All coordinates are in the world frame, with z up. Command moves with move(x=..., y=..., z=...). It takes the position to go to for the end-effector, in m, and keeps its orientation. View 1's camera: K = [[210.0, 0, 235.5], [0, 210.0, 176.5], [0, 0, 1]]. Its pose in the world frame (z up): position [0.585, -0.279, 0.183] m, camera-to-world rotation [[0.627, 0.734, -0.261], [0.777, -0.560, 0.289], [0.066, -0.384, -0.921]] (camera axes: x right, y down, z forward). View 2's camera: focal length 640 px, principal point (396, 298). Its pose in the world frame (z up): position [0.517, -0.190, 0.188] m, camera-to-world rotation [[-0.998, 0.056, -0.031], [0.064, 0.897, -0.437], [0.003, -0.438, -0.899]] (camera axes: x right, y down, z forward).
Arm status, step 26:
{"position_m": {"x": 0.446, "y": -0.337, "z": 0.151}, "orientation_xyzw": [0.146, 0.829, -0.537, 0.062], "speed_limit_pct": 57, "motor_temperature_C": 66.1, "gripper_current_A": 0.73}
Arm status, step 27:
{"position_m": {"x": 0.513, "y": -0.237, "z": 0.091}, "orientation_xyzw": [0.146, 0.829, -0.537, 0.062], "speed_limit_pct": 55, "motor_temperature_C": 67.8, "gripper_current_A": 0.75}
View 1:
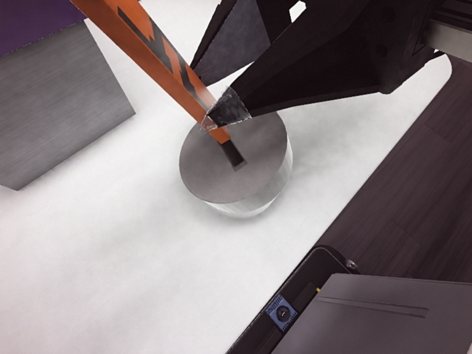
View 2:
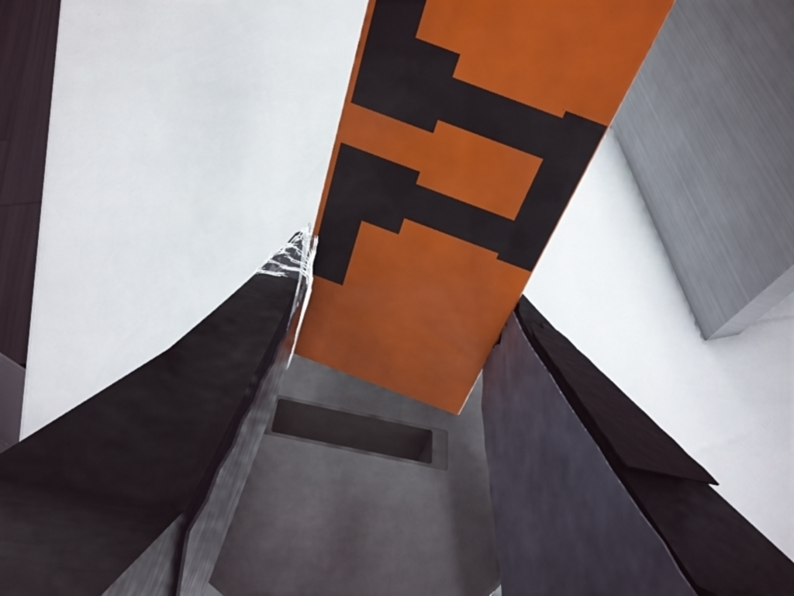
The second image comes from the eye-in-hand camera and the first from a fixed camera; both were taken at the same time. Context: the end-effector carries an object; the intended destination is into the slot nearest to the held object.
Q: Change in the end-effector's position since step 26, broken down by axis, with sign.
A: {"x": 0.067, "y": 0.100, "z": -0.060}
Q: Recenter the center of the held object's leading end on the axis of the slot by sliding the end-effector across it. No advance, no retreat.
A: move(x=0.511, y=-0.242, z=0.089)
